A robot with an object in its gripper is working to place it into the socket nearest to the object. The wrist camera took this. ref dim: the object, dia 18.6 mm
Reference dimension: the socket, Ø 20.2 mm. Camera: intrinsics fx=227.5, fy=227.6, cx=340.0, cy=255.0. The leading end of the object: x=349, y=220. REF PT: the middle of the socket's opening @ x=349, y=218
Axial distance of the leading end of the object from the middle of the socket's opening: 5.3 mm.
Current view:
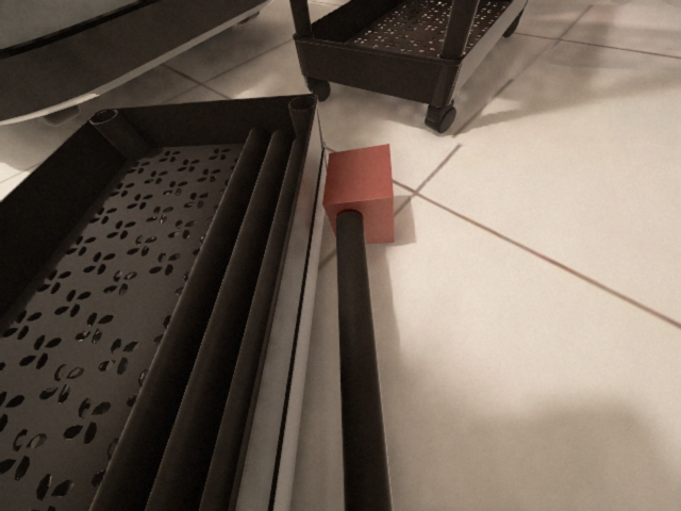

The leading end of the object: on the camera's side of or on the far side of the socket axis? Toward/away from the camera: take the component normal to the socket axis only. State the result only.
Camera's side
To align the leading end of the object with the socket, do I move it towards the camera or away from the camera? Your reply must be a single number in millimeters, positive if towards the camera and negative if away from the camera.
-5
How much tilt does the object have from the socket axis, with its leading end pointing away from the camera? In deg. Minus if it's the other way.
-1
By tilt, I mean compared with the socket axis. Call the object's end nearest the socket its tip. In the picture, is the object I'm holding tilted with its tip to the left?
Yes
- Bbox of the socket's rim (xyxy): [335, 208, 363, 227]
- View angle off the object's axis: 52°
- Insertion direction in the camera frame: [0.06, -0.86, 0.50]
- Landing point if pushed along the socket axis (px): x=349, y=214
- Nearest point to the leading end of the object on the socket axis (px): x=349, y=224
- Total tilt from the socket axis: 5°
